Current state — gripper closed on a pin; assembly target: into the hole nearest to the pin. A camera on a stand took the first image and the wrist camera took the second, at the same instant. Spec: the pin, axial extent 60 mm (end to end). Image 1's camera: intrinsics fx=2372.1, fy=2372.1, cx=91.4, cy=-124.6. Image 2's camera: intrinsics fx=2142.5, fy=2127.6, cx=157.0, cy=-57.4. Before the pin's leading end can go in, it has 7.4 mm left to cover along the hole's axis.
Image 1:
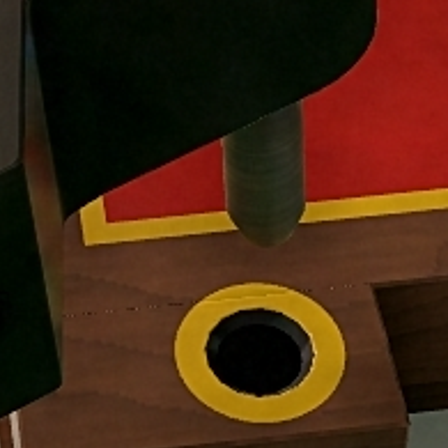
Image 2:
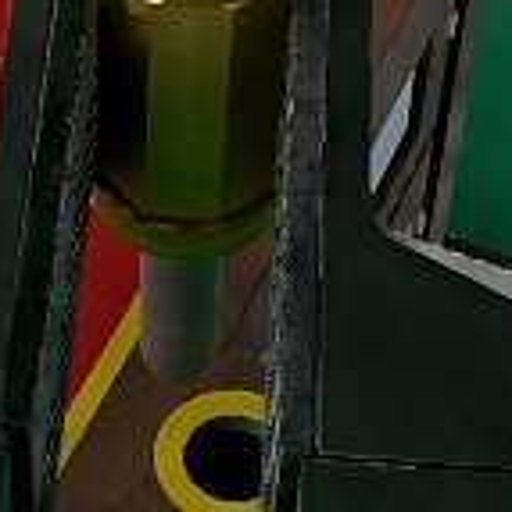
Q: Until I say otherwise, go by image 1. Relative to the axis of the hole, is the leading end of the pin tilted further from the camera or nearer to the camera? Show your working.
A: If it were straight, the pin would be seen about 40° from end-on
It's seen about 37° from end-on
Its top leans 40 - 37 = 3° nearer to the camera, so its leading end points further from the camera
=> further
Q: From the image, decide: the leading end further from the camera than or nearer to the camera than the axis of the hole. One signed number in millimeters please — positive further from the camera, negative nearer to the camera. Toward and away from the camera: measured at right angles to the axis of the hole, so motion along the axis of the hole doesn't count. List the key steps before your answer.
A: Image 1: leading end at (266, 227), hole at (259, 351)
Image 2: leading end at (176, 363), hole at (235, 457)
Let g be the gap along the axis, d the offset away from image 1's camera, and s the offset to the right in image 1
s ≈ -0.1 mm
In image 1 it looks 9.3 mm out along the axis: 0.6 g + 0.8 d = 9.3
In image 2 it looks -5.1 mm across the axis (right is positive): -0.84 d + 0.54 s = -5.1
Solving: g = 7.5 mm, d = 6.0 mm
=> 6.0
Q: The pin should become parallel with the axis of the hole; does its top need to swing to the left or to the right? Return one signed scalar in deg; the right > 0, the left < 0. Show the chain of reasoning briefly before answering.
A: Leading end at (266, 227)
10 mm back along its center line: (262, 144)
If it were straight, that would be at (272, 139)
The difference has a component of 9.2 px to the left
At about 13.67 px/mm, that's 9.2 / 13.67 = 0.7 mm
Its top leans asin(0.7 / 10) = 4° that way, so its leading end points to the right
=> 4
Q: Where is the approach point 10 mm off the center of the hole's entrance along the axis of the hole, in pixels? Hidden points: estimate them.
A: (265, 268)
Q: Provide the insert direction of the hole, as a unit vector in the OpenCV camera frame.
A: [0.01, 0.74, 0.67]
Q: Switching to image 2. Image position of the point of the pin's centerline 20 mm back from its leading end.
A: (184, 214)
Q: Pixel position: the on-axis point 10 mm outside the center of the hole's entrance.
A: (240, 382)
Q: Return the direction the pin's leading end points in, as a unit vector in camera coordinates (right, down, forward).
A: [-0.02, 0.68, 0.73]
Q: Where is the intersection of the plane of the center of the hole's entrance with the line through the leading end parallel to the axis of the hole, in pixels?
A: (174, 418)
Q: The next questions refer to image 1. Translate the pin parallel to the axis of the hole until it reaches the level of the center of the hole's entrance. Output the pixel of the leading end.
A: (262, 288)
